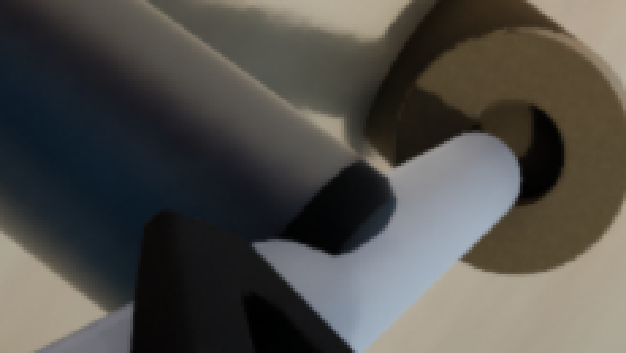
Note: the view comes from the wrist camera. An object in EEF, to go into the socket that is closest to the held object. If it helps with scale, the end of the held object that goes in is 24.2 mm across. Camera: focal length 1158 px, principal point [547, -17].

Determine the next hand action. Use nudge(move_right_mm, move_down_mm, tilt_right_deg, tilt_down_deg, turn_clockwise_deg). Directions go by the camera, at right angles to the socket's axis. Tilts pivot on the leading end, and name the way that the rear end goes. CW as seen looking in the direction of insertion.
nudge(8.9, -6.3, 0, 1, 0)
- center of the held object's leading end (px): [476, 177]
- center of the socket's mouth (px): [511, 153]
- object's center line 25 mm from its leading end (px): [454, 193]
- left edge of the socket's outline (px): [458, 152]
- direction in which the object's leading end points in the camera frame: [0.15, 0.01, 0.99]
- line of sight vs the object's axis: 15.0 degrees

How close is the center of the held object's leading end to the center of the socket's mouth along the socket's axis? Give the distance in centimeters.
Can't tell exactly from nearly end-on: probably 0.00 to 3.10 cm. A look from the side would settle it.
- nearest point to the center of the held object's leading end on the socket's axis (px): [509, 155]
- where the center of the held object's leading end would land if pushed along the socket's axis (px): [478, 176]
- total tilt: 1.1 degrees
